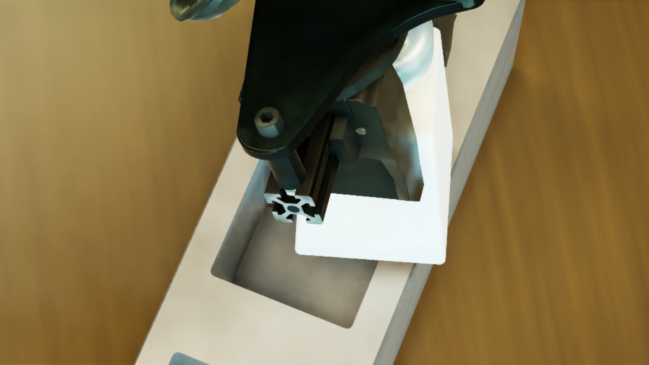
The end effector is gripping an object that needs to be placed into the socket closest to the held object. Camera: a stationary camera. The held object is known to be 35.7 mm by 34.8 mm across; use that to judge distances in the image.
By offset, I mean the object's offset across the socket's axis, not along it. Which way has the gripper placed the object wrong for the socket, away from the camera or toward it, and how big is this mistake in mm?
Away from the camera, 10.4 mm.
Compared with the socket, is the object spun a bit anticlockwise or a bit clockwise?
anticlockwise
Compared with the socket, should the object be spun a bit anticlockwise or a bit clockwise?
clockwise
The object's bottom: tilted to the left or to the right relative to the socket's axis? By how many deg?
4.3° right
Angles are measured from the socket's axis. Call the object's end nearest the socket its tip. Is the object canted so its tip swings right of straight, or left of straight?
Right
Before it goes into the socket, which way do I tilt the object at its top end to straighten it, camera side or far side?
Camera side
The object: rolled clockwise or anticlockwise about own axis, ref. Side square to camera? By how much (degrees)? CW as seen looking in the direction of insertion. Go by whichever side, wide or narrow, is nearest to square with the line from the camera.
7.5° clockwise
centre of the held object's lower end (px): [374, 194]
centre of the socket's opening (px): [307, 236]
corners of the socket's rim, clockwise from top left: [265, 146], [405, 196], [350, 329], [207, 277]
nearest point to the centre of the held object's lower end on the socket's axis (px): [307, 231]
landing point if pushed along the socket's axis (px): [374, 200]
